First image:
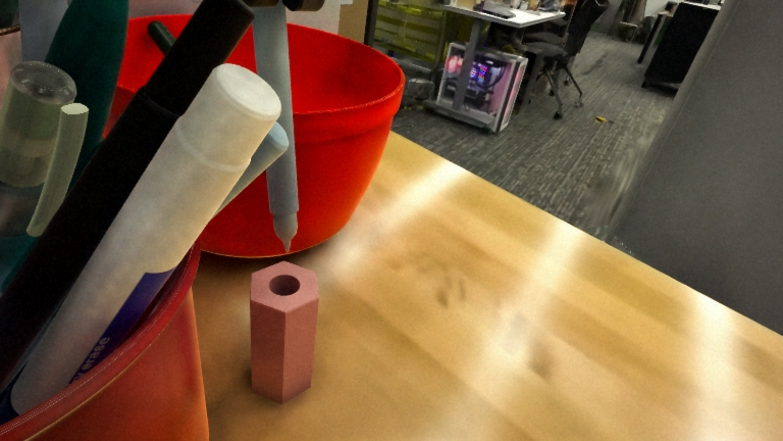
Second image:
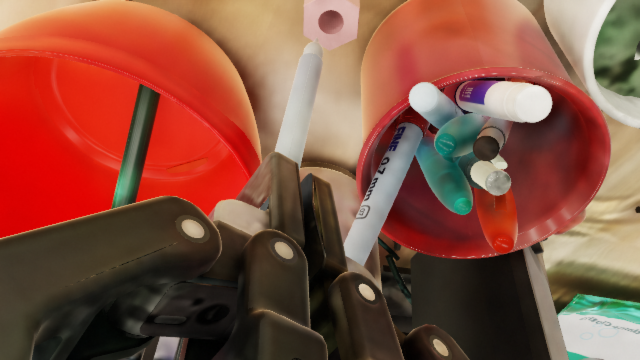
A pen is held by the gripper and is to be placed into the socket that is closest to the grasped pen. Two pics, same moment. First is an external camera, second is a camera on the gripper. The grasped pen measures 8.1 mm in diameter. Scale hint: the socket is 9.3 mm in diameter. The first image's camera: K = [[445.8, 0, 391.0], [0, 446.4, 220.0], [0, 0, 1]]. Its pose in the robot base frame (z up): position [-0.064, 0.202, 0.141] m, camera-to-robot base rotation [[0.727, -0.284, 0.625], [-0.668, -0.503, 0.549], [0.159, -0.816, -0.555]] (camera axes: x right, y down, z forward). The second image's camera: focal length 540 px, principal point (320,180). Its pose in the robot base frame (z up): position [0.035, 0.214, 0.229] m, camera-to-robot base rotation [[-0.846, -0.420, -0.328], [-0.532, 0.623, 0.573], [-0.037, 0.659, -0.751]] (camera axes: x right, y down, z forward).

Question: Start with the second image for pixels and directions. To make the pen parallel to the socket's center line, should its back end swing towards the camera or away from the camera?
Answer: Towards
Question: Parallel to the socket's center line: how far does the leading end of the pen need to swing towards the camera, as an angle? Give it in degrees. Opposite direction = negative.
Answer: -10
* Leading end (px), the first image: (287,251)
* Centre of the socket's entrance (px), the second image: (330,22)
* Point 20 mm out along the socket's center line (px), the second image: (329,48)
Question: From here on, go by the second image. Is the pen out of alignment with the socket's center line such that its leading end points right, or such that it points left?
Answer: Right
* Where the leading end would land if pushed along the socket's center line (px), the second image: (318,26)
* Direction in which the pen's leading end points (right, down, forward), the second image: [0.14, -0.76, 0.63]
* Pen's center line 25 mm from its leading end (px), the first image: (281,173)
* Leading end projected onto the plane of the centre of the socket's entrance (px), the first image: (286,274)
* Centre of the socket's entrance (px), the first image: (284,285)
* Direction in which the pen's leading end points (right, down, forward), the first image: [-0.03, 0.90, 0.43]
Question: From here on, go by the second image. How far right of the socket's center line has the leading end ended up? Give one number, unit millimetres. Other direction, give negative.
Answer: -4.5
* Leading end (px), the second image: (317,37)
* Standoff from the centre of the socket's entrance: 9.1 mm
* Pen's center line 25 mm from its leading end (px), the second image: (305,84)
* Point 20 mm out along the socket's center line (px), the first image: (286,232)
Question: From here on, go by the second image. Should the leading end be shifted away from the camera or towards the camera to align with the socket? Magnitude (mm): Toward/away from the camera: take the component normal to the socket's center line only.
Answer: 1.8 mm towards
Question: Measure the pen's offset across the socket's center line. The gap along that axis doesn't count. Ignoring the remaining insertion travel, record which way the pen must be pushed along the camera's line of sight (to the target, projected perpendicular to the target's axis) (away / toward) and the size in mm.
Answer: Toward, 1.8 mm
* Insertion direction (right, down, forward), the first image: [-0.16, 0.82, 0.56]
